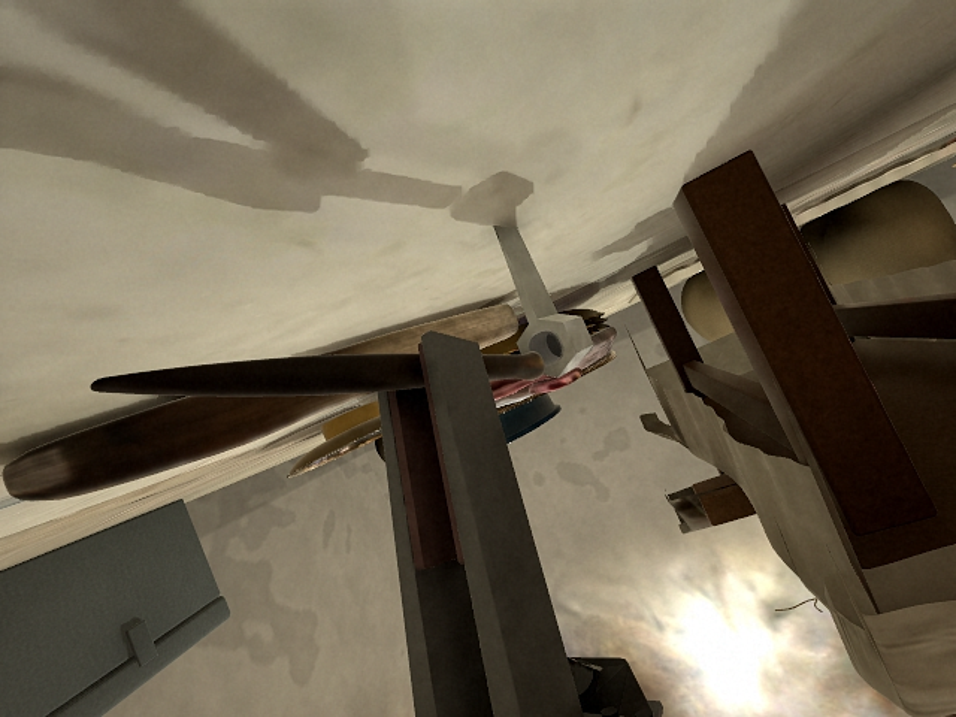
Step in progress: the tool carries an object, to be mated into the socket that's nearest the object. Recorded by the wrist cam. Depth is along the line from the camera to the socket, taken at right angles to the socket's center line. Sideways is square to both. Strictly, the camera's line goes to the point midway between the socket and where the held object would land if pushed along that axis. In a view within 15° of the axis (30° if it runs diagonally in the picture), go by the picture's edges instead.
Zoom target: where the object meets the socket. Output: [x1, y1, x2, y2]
[460, 310, 610, 460]
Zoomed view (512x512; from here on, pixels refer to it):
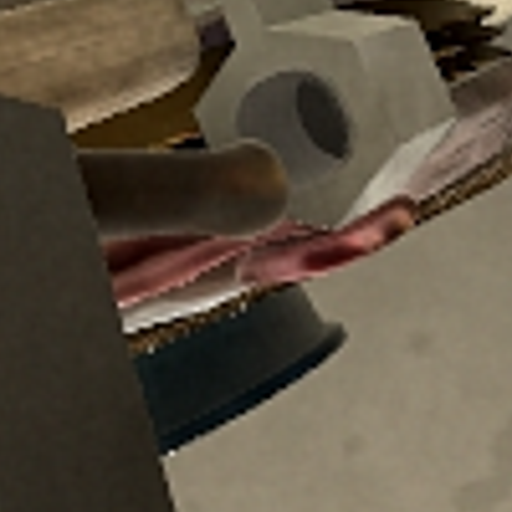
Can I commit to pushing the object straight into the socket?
Not yet. Swing the object's tail end 11° toward the bottom of the picture, pivoting on its leading end. Shift the object 4.7 mm toward the top of the picture and 4.4 mm to the near side. Then guide it straight in.
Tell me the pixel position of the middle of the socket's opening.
(291, 128)
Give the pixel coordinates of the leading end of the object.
(250, 189)
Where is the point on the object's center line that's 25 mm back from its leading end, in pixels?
(131, 195)
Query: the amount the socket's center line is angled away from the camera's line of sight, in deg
25°
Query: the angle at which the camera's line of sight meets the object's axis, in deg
29°
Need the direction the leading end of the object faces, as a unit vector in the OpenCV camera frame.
[0.59, -0.01, 0.80]
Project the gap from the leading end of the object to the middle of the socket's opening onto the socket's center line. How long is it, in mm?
7.5 mm
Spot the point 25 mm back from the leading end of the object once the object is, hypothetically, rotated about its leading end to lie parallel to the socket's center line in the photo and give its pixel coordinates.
(148, 238)
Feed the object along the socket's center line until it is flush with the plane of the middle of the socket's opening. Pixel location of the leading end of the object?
(276, 177)
